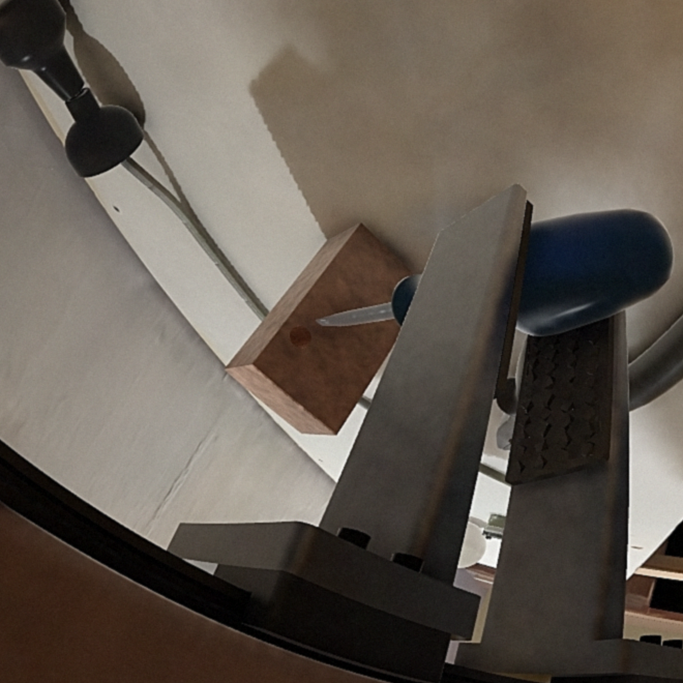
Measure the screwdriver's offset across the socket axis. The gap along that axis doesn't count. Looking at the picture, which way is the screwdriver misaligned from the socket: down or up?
Up
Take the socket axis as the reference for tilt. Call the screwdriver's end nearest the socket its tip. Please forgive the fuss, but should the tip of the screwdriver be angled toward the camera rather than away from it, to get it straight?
Yes
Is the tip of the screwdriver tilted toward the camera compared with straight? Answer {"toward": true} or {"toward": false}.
{"toward": false}
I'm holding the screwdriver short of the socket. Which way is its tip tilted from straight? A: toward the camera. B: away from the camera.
B
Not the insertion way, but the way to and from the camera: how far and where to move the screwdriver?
9.0 mm closer to the camera
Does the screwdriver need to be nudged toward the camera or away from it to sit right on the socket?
Toward it
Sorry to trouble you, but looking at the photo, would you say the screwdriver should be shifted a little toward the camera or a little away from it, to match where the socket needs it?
toward
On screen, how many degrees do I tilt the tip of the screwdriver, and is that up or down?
3°, down
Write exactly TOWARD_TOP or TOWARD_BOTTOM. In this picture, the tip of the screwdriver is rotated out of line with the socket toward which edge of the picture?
TOWARD_TOP
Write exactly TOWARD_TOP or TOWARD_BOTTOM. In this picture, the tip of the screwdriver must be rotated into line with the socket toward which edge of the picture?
TOWARD_BOTTOM
